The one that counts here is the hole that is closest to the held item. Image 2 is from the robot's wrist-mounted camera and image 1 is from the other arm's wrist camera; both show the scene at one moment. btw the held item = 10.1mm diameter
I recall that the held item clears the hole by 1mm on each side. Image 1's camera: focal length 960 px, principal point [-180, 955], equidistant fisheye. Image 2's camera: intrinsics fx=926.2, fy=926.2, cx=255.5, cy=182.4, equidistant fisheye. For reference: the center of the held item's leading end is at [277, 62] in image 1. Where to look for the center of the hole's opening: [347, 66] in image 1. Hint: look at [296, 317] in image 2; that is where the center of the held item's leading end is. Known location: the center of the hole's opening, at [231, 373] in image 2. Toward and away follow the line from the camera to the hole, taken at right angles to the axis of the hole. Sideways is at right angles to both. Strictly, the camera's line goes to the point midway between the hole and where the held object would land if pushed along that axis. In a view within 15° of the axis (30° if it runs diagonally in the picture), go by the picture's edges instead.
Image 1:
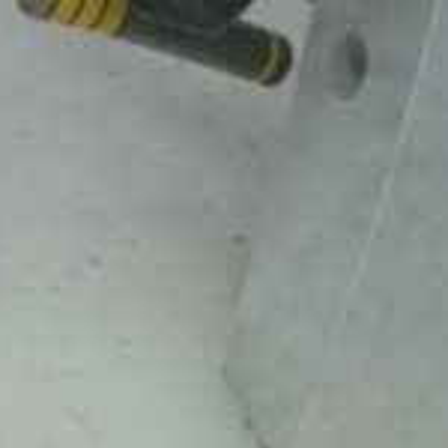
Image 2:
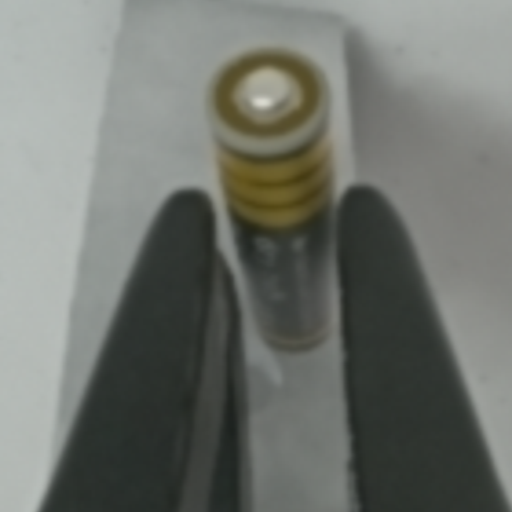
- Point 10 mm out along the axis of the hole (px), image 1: [289, 49]
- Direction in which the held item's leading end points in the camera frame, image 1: [0.96, -0.15, 0.22]
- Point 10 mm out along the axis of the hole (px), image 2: [241, 332]
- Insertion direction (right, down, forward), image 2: [-0.14, 0.63, 0.76]
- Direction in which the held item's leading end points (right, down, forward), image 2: [0.09, 0.53, 0.84]
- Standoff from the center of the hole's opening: 8.6 mm
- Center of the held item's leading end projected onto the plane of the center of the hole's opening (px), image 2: [284, 352]
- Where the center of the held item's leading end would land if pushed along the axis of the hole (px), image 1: [325, 75]

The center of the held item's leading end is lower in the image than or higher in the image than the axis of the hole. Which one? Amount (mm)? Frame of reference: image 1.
2.9 mm lower

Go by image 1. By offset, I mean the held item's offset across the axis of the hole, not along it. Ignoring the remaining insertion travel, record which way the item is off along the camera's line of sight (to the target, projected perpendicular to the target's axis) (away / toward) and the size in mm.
Away, 6.8 mm

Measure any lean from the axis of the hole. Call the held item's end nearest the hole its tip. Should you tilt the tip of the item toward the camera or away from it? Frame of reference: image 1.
toward

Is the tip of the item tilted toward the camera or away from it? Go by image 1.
away

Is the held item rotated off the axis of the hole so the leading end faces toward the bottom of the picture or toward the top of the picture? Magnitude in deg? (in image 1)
6 degrees down
